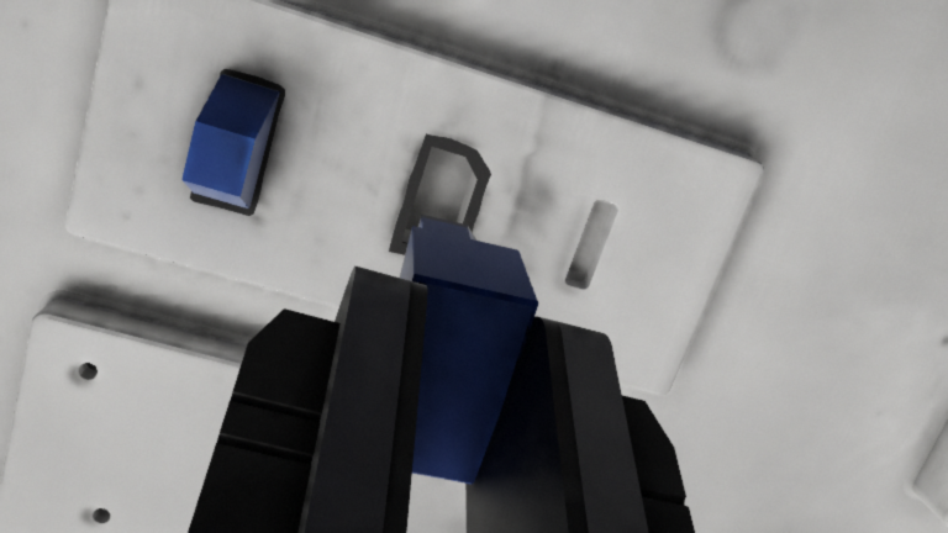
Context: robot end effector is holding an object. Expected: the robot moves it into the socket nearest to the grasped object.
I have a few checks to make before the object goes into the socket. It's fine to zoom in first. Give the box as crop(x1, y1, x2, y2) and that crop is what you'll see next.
crop(270, 70, 650, 450)
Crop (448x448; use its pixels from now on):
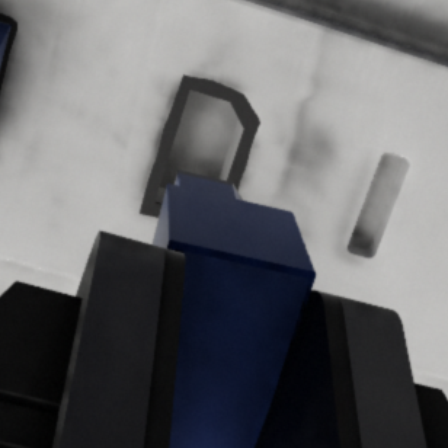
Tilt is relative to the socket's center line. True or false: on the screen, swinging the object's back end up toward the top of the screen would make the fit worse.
False
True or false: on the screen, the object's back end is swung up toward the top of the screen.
False
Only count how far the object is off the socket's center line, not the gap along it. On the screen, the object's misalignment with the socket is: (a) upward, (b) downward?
(a) upward
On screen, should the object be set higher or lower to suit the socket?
lower
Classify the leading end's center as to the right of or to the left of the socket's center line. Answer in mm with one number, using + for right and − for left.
-2.4
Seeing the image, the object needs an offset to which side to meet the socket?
The right
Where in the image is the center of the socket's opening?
[202, 156]
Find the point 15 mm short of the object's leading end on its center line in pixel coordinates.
[205, 318]
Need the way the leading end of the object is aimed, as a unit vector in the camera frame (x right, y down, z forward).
[-0.07, -0.35, 0.93]
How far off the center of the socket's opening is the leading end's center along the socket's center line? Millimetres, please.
Unclear from nearly end-on: probably 36 to 53 mm. A side view would help.
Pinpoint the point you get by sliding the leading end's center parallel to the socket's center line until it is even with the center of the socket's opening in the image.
[186, 145]
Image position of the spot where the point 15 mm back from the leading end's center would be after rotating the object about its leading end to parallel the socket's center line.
[205, 312]
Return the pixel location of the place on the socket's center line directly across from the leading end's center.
[221, 271]
